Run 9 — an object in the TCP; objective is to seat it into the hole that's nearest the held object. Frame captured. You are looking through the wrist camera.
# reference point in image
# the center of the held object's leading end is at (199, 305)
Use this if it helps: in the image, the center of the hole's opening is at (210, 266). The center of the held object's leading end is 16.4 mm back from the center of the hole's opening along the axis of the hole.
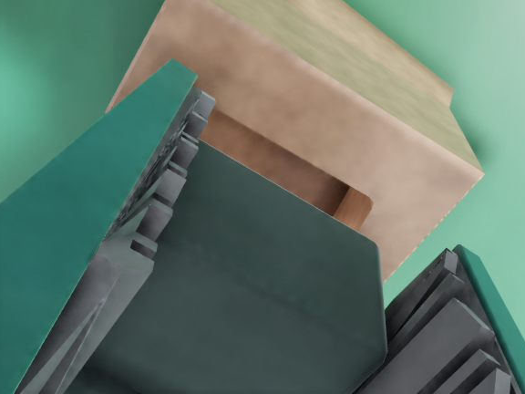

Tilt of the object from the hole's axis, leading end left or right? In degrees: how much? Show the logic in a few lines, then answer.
Leading end at (199, 305)
20 mm back along its center line: (172, 391)
If it were straight, that would be at (182, 392)
The difference has a component of 9.3 px left
At about 6.44 px/mm, that's 9.3 / 6.44 = 1.4 mm
Its rear end leans asin(1.4 / 20) = 4° that way, so its leading end points right
So: Right, 4°
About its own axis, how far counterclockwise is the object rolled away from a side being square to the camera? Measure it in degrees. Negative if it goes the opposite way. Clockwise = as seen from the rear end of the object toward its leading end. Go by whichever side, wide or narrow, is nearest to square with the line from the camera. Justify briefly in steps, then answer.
Across its leading end, its midline runs from (85, 246) to (303, 360)
Square to the camera, that would run from (77, 270) to (317, 339)
So it's rolled about 15° clockwise
So: -15
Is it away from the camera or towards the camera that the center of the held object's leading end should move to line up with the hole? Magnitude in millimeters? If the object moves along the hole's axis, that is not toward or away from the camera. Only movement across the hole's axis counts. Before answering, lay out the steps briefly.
Leading end at (199, 305), hole at (210, 266)
Gap along the axis ≈ 16.4 mm
Pushed straight in, it lands at (209, 251)
Its miss has a component of 14.2 px towards the camera
Scale that way ≈ 3.81 px/mm
Offset = 14.2 / 3.81 = 3.7 mm
So: Away, 3.7 mm
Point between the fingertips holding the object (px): (286, 230)
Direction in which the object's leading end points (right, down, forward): [0.08, -0.49, 0.87]
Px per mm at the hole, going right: 4.8
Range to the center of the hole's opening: 13.2 cm
